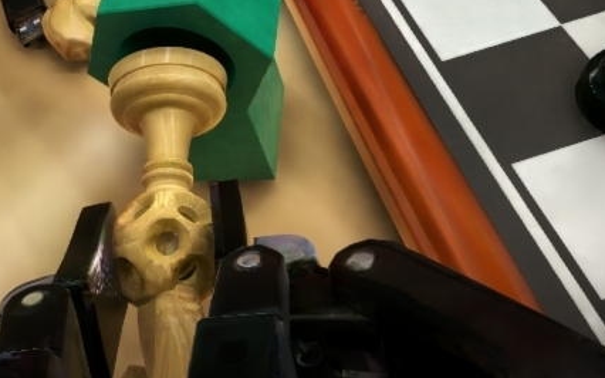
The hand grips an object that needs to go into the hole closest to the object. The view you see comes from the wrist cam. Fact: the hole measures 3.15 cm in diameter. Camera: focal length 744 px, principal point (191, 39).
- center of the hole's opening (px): (175, 67)
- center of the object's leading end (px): (167, 80)
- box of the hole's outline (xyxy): [117, 26, 235, 103]
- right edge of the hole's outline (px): (234, 80)
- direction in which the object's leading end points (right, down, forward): [-0.03, -0.81, 0.58]
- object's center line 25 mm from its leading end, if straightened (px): (148, 163)
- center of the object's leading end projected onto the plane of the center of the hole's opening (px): (169, 71)
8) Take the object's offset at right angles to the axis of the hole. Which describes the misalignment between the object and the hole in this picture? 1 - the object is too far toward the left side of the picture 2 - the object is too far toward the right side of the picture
1
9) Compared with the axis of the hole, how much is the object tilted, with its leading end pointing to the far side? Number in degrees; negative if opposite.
-3
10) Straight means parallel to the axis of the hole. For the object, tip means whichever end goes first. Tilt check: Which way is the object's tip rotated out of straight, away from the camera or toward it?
The tip is rotated 3° toward the camera.
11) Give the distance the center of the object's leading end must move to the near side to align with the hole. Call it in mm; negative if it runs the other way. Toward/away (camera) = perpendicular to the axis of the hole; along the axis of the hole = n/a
2
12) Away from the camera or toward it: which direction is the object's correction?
Toward the camera.
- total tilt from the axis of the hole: 12°
